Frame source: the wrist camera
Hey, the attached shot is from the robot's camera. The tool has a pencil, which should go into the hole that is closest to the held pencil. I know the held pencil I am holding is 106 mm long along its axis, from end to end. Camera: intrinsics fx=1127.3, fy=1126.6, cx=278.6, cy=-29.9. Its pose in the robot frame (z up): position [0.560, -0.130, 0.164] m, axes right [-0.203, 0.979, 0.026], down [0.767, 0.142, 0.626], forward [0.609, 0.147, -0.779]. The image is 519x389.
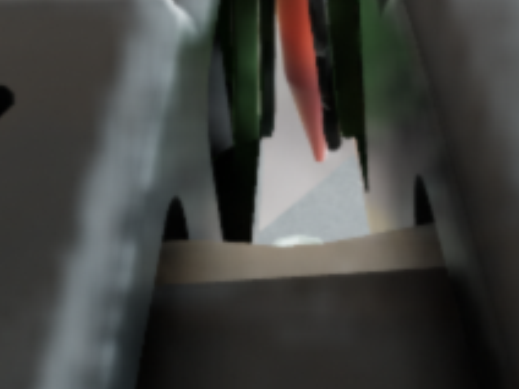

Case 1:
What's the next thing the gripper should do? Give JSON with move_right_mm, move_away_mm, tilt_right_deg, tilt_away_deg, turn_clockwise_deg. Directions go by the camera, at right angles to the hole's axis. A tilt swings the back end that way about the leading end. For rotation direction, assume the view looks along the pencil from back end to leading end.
{"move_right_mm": -0.7, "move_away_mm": 4.3, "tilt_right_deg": 8, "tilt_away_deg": 4, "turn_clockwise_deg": 0}
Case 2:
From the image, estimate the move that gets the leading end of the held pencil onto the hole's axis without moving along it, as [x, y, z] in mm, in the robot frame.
[0.0, 0.0, -4.4]
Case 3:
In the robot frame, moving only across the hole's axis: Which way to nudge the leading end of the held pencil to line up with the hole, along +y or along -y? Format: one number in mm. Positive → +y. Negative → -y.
0
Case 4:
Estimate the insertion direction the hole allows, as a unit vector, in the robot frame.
[0.99, 0.14, 0.00]
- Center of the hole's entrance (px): [301, 267]
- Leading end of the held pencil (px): [320, 159]
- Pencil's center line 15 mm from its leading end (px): [313, 82]
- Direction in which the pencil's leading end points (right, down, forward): [0.08, 0.75, 0.66]
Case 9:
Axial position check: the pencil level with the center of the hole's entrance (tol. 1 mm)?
No
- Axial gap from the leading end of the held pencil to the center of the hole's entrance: 29 mm
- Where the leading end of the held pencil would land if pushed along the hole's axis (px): [302, 292]
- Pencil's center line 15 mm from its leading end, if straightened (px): [331, 77]
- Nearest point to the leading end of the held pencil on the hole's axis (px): [318, 135]
